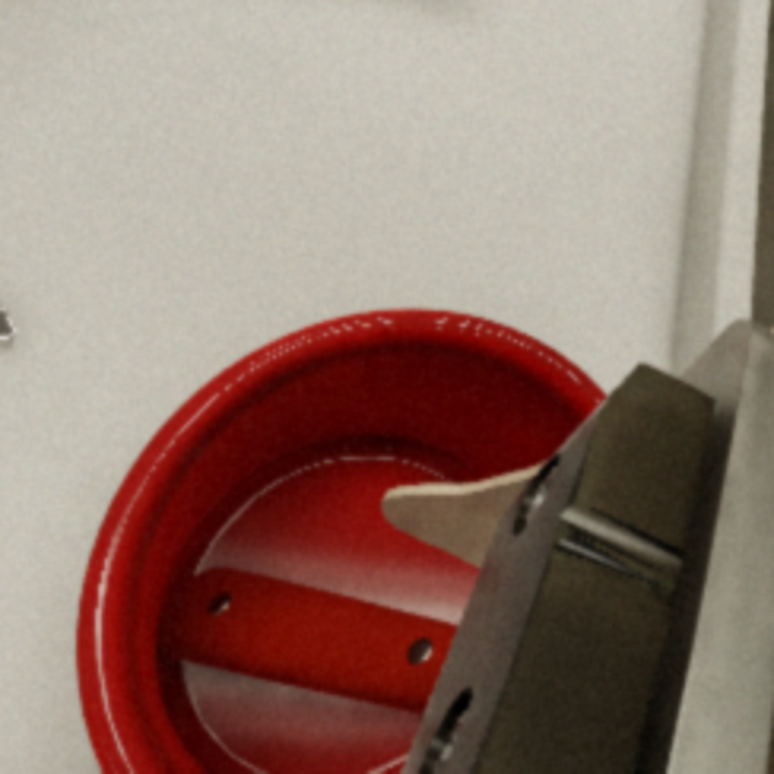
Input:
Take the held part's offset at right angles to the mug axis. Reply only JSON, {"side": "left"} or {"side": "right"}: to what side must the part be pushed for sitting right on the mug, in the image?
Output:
{"side": "left"}

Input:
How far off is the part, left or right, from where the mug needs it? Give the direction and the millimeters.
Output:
5.4 mm right

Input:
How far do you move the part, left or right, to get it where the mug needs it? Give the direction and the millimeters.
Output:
5.4 mm left

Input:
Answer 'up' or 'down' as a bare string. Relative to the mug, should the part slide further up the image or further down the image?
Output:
down

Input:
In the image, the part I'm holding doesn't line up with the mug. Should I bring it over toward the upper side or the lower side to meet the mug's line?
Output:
lower

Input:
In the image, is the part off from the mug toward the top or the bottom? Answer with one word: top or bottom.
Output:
top
